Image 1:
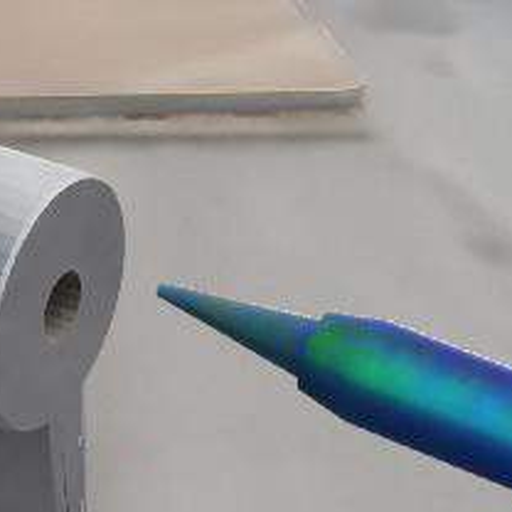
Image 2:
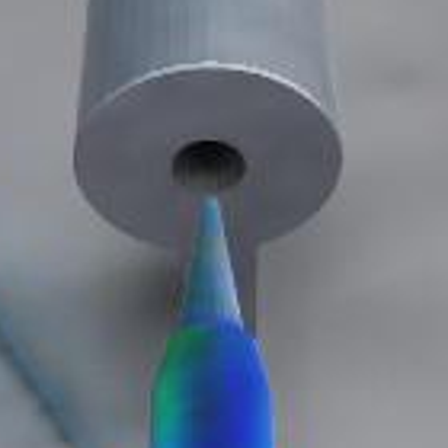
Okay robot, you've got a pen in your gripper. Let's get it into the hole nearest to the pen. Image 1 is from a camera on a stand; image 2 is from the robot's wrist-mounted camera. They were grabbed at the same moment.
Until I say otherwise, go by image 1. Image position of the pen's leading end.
[159, 289]
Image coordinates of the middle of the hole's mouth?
[62, 306]
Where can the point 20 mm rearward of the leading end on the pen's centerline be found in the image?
[327, 355]
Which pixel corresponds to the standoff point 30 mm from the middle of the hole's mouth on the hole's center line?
[304, 387]
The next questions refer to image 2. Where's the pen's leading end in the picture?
[210, 201]
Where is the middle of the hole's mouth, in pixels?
[208, 166]
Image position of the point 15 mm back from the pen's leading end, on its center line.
[210, 317]
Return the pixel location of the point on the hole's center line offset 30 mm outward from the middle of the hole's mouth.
[212, 374]
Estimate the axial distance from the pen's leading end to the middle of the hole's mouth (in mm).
12 mm
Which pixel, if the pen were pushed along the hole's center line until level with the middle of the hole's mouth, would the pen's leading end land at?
[208, 125]
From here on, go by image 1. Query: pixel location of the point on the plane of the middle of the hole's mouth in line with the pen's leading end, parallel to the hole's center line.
[62, 257]
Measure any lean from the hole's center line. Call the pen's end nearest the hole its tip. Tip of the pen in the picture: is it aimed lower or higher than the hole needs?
higher
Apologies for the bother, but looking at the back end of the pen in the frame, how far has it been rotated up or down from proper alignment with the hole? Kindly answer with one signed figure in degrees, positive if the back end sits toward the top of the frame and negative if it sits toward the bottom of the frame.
-3°
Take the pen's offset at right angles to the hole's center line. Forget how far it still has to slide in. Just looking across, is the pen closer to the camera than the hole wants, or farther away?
closer
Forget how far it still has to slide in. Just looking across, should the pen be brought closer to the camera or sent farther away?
farther away
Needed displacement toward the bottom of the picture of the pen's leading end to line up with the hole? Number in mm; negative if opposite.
+5
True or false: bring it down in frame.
True
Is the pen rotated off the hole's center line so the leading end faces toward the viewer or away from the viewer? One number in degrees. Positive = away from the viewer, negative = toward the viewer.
-2
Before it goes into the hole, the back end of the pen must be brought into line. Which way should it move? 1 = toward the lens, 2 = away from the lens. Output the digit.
1
